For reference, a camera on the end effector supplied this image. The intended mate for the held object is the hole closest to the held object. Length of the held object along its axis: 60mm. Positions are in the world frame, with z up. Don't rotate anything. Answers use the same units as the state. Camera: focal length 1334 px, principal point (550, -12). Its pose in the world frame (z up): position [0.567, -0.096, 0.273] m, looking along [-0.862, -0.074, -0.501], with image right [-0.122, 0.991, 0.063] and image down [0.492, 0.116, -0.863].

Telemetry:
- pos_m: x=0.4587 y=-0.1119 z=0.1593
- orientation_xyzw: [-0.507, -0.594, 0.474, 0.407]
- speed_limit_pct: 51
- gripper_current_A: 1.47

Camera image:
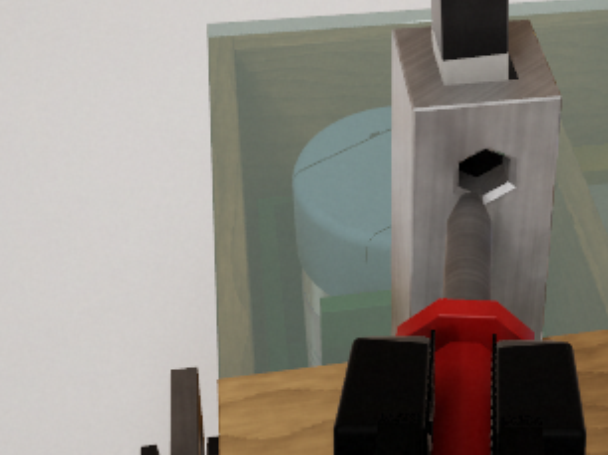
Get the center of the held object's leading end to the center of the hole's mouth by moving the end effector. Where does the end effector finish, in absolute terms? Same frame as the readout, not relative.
x=0.4572 y=-0.1103 z=0.1626
